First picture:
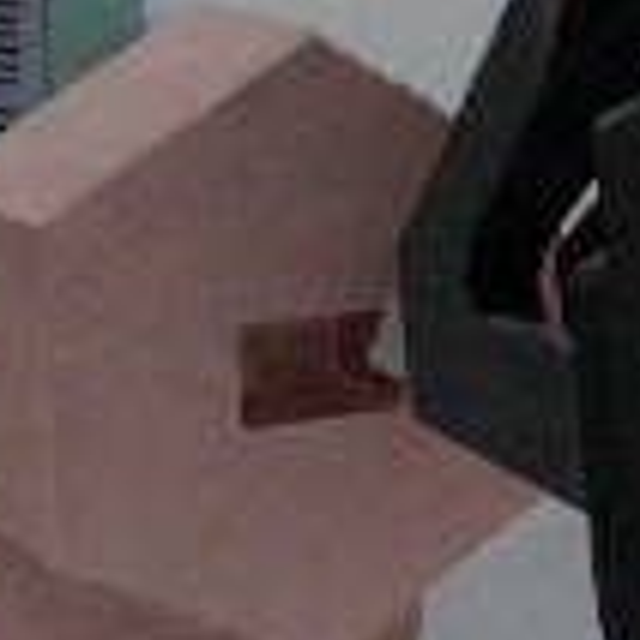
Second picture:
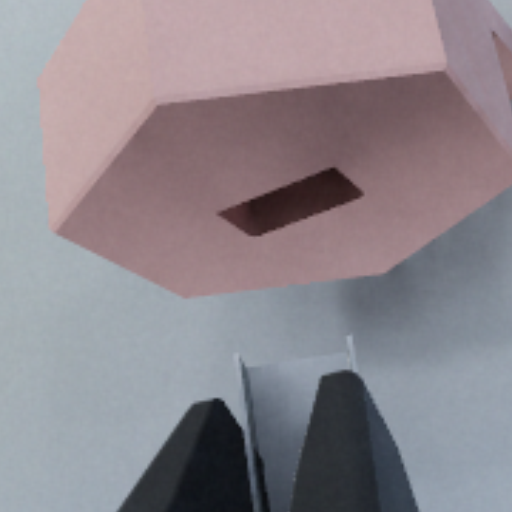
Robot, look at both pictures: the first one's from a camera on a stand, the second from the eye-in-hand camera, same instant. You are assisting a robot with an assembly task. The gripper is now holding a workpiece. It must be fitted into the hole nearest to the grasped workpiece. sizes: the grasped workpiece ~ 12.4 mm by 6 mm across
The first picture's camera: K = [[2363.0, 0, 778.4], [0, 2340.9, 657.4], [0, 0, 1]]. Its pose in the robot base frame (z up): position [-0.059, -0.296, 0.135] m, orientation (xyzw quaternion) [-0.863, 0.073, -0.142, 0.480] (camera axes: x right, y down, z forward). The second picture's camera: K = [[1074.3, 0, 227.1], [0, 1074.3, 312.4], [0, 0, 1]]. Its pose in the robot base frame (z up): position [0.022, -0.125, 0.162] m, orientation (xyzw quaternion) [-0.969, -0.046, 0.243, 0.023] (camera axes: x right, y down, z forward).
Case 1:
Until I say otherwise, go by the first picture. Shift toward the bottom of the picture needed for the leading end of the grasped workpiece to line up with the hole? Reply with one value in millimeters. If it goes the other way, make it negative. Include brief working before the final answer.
Leading end at (442, 353), hole at (322, 368)
Gap along the axis ≈ 20.2 mm
Pushed straight in, it lands at (320, 302)
Its miss has a component of 59.1 px toward the top of the picture
Scale that way ≈ 11.63 px/mm
Offset = 59.1 / 11.63 = 5.1 mm
Final answer: 5.1
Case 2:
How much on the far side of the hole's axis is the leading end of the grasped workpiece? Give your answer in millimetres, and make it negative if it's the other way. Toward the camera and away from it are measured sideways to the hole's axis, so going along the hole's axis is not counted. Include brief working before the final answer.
The first picture: leading end at (442, 353), hole at (322, 368)
The second picture: leading end at (294, 353), hole at (291, 204)
Let g be the gap along the axis, d the offset away from the first picture's camera, and s the offset downward in the first picture
s ≈ -5.1 mm
In the first picture it looks 8.0 mm out along the axis: 0.51 g + 0.86 d + 0.02 s = 8.0
In the second picture it looks 15.6 mm out along the axis: 0.89 g + 0.03 d + 0.45 s = 15.6
Solving: g = 20.2 mm, d = -2.6 mm
Final answer: -2.6
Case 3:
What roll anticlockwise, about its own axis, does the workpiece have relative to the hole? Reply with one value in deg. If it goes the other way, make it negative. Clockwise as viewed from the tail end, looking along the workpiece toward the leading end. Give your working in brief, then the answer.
Across its leading end, its midline runs from (430, 388) to (455, 317)
Matched to the hole, that would run from (442, 390) to (443, 316)
So it's rolled about 22° clockwise
Final answer: -22
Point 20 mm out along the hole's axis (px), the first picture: (442, 422)
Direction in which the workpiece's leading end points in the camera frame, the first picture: [-0.60, -0.33, 0.73]
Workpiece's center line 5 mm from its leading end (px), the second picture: (301, 398)
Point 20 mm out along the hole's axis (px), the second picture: (318, 363)
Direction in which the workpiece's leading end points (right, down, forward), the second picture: [-0.12, -0.93, 0.35]
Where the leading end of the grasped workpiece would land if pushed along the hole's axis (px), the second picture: (267, 187)
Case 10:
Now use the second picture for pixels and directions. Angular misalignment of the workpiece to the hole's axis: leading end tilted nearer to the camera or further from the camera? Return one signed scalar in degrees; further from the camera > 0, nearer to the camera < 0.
-1
